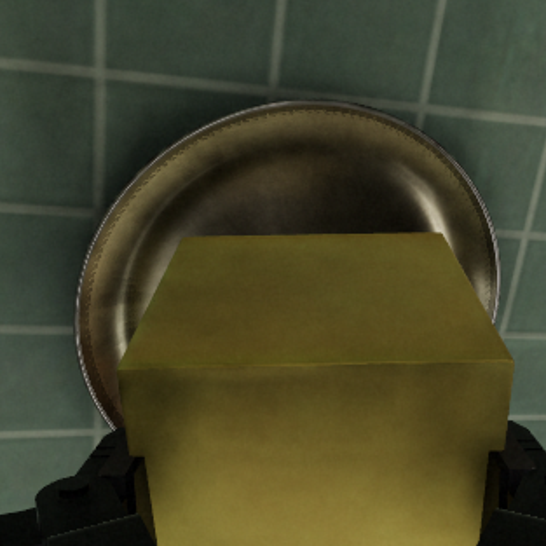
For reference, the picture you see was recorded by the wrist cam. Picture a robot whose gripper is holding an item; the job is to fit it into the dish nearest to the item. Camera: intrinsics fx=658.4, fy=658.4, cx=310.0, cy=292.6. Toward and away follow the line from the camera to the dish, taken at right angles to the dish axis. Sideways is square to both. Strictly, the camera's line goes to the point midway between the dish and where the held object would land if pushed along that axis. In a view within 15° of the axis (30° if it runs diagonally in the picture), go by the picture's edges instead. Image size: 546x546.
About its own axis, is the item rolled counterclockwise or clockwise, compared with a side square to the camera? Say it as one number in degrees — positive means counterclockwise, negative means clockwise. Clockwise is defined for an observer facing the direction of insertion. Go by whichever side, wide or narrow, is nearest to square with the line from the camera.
0

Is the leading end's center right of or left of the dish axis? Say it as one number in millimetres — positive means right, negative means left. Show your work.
Leading end at (313, 347), dish at (302, 322)
Gap along the axis ≈ 18.0 mm
Pushed straight in, it lands at (298, 321)
Its miss has a component of 2.6 px left
Scale that way ≈ 3.15 px/mm
Offset = 2.6 / 3.15 = 0.8 mm
Final answer: -0.8

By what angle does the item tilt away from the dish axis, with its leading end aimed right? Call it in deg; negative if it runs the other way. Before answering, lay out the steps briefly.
Leading end at (313, 347)
50 mm back along its center line: (315, 456)
If it were straight, that would be at (370, 451)
The difference has a component of 51.0 px left
At about 4.45 px/mm, that's 51.0 / 4.45 = 11.5 mm
Its rear end leans asin(11.5 / 50) = 13° that way, so its leading end points right
Final answer: 13

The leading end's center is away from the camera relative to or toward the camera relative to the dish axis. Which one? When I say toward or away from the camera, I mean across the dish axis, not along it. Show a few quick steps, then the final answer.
Leading end at (313, 347), dish at (302, 322)
Gap along the axis ≈ 18.0 mm
Pushed straight in, it lands at (298, 321)
Its miss has a component of 3.3 px toward the camera
Scale that way ≈ 2.73 px/mm
Offset = 3.3 / 2.73 = 1.2 mm
Final answer: Toward
